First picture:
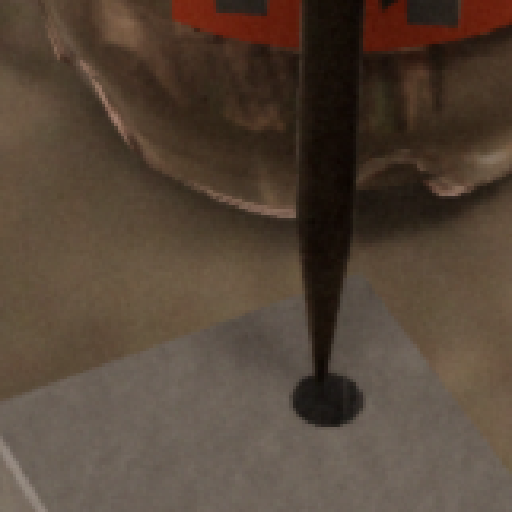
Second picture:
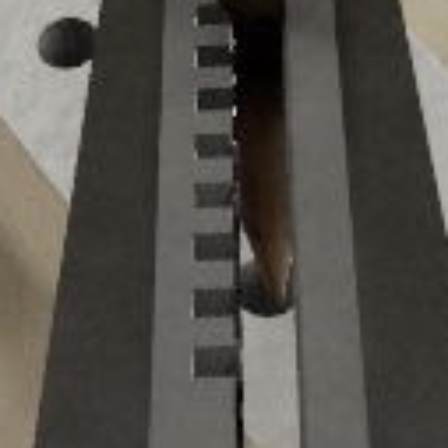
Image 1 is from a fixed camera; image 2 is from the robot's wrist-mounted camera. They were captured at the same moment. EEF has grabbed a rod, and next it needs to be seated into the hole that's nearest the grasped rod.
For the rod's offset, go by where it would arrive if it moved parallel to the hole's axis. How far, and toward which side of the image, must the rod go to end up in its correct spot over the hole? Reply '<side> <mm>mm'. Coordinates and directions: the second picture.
left 1mm

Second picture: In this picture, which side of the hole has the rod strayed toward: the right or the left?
It has strayed toward the right.

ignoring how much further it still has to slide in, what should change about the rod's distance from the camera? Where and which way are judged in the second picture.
make it farther

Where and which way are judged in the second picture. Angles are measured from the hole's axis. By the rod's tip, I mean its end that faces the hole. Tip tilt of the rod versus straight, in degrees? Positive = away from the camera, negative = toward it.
+4°

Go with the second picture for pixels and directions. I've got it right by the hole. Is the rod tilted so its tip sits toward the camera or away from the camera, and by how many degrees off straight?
Tip away from the camera, 4°

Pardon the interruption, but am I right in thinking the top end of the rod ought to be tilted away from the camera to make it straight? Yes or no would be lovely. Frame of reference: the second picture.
Yes
